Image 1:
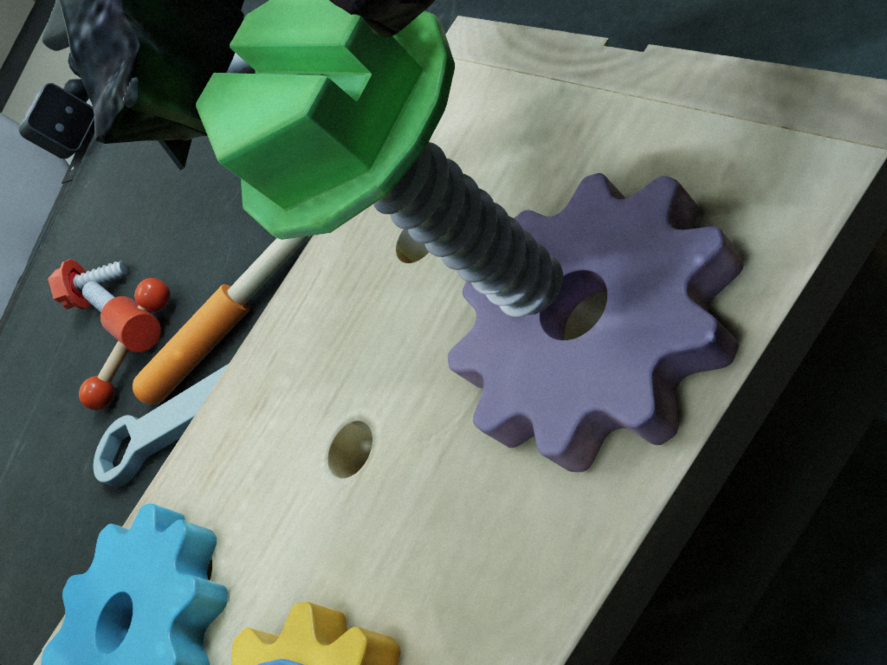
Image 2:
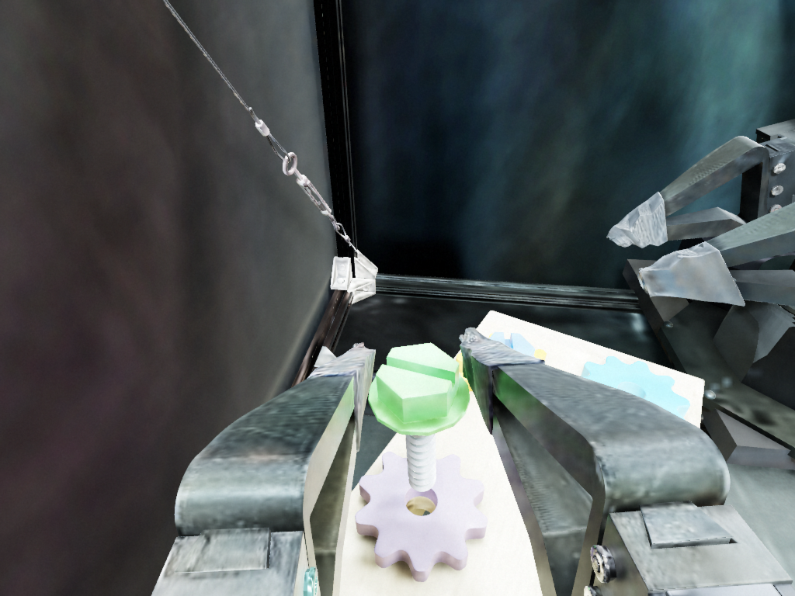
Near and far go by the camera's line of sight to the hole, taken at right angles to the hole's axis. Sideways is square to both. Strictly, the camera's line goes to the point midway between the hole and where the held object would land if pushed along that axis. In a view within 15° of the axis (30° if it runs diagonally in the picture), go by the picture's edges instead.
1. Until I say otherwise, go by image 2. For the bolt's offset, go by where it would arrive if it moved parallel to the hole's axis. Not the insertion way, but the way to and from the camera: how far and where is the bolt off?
2 mm too far from the camera

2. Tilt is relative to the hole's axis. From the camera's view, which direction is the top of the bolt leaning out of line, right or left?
Left

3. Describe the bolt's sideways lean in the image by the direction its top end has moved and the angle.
Left, 2°

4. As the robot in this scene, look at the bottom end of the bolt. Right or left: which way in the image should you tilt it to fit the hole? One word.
left
